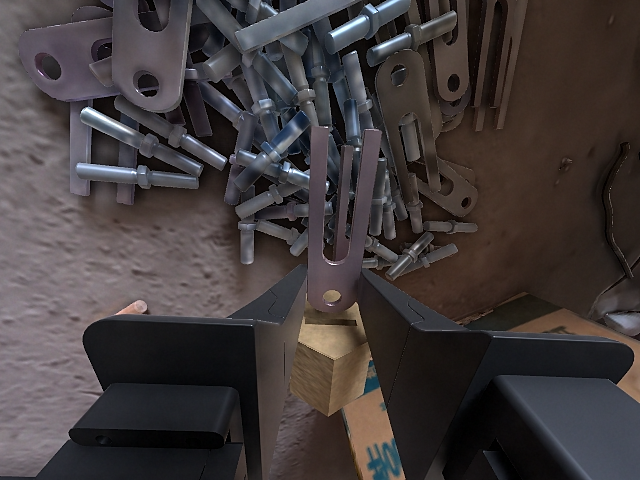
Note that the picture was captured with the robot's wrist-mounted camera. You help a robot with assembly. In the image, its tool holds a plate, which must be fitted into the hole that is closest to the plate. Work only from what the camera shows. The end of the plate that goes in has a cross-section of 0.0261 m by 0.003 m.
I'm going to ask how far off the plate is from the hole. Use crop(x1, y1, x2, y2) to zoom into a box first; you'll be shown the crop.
crop(180, 120, 460, 400)
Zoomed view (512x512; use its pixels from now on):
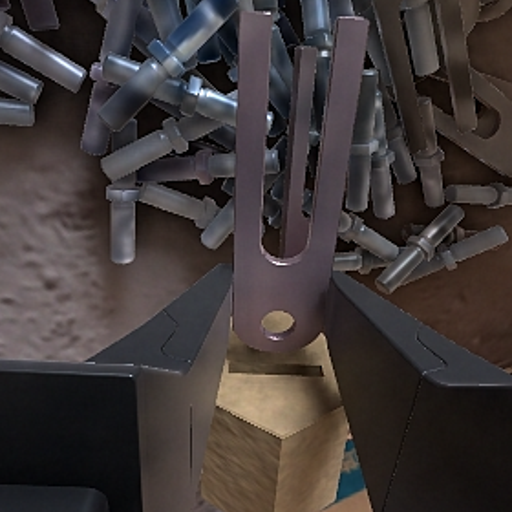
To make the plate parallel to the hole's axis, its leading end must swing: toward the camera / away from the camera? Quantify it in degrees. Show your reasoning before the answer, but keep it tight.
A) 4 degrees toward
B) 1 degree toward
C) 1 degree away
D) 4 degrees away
If it were straight, the plate would be seen about 52° from end-on
It's seen about 48° from end-on
Its back end leans 52 - 48 = 4° toward the camera, so its leading end points away from the camera
Answer: A
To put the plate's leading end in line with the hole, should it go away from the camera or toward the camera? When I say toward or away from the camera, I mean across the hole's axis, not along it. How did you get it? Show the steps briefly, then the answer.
Leading end at [275, 349], hole at [275, 369]
Gap along the axis ≈ 5.4 mm
Pushed straight in, it lands at [273, 364]
Its miss has a component of 4.4 px away from the camera
Scale that way ≈ 2.33 px/mm
Offset = 4.4 / 2.33 = 1.9 mm
Answer: Toward
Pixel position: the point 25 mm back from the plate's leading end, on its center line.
[281, 276]
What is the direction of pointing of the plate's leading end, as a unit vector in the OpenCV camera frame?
[-0.05, 0.91, 0.40]
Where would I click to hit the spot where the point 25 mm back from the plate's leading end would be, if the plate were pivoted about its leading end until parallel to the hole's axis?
[282, 273]
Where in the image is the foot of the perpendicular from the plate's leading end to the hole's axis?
[277, 353]
